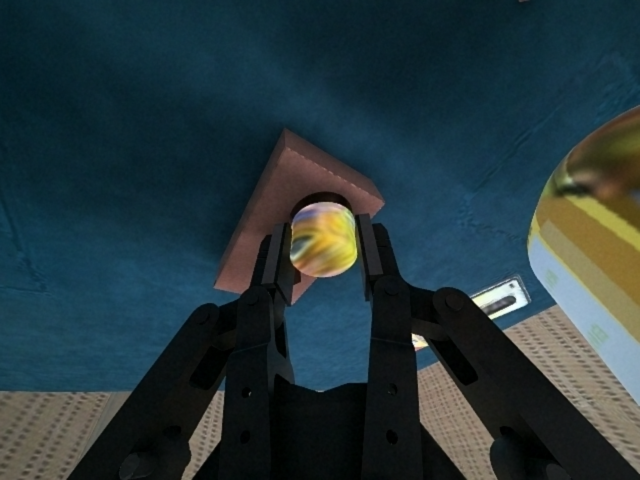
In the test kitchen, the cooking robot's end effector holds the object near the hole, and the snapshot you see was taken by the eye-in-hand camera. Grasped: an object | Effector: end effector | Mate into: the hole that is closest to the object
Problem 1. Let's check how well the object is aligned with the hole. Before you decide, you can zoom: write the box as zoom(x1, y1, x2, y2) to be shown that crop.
zoom(260, 160, 390, 290)
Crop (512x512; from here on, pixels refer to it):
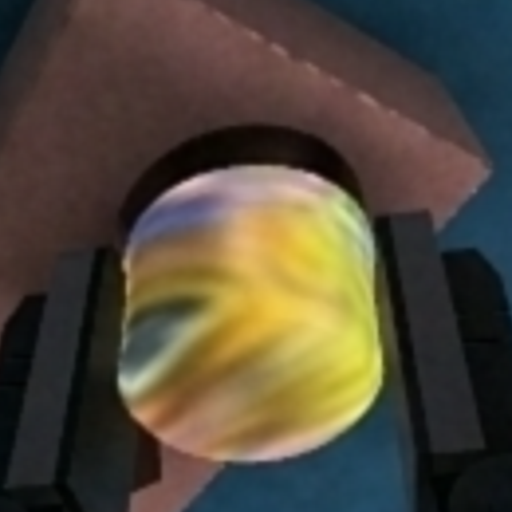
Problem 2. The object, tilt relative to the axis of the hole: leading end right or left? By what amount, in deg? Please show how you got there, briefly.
Leading end at (249, 261)
20 mm back along its center line: (252, 373)
If it were straight, that would be at (272, 362)
The difference has a component of 22.3 px left
At about 8.02 px/mm, that's 22.3 / 8.02 = 2.8 mm
Its tail end leans asin(2.8 / 20) = 8° that way, so its leading end points right
Answer: 8° right
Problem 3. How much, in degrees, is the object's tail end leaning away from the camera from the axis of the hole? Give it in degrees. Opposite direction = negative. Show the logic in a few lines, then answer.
If it were straight, the object would be seen about 40° from end-on
It's seen about 45° from end-on
Its tail end leans 45 - 40 = 5° farther from the camera, so its leading end points closer to the camera
Answer: 5
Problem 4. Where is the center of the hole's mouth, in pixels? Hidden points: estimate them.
(241, 234)
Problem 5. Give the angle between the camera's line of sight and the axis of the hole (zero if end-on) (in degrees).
38
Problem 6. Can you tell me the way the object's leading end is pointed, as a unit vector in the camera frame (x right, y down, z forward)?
[-0.01, -0.75, 0.67]
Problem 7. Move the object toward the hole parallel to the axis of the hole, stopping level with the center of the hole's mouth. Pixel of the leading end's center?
(243, 234)
